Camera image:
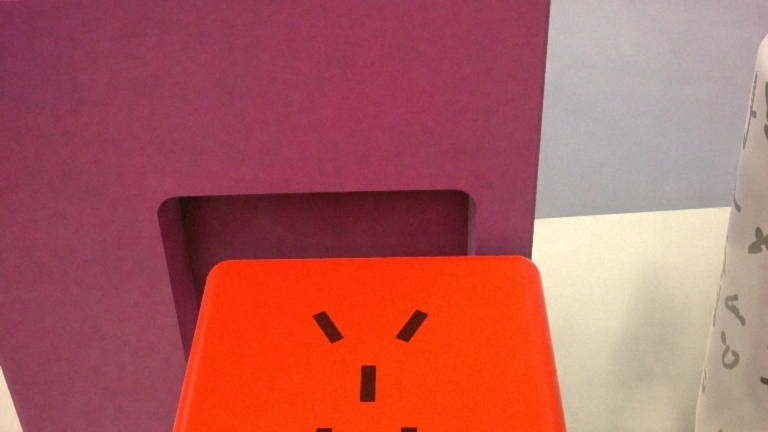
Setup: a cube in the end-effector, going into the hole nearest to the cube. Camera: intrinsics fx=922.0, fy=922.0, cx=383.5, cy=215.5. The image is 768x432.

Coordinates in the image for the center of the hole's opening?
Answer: (325, 316)
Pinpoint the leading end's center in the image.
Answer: (378, 356)
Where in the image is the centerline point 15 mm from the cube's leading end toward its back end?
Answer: (377, 416)
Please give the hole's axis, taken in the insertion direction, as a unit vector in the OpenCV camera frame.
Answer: [0.00, -0.55, 0.84]
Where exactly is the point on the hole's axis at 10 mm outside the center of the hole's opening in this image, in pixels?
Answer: (322, 348)
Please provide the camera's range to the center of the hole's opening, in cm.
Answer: 19.4 cm
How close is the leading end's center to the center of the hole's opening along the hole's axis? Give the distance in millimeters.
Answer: 8.6 mm
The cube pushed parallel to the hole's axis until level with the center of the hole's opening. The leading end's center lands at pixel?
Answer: (378, 328)
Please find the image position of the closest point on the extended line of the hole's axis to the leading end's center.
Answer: (323, 344)
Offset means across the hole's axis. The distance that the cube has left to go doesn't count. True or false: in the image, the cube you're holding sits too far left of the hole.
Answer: False
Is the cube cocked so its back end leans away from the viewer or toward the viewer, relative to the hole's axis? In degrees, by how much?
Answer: Away, 7°
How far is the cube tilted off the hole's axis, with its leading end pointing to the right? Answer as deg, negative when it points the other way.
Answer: 1
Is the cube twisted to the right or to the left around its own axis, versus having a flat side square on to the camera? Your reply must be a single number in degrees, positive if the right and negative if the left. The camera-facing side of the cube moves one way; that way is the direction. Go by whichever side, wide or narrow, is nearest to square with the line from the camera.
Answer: -3
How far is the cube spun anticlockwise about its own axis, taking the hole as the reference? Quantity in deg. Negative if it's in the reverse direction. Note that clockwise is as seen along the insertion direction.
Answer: 0
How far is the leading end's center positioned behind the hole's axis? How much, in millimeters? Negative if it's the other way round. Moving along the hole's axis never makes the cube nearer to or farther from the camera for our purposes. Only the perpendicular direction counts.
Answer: 2.7
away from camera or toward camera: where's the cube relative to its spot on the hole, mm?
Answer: away from camera, 2.7 mm
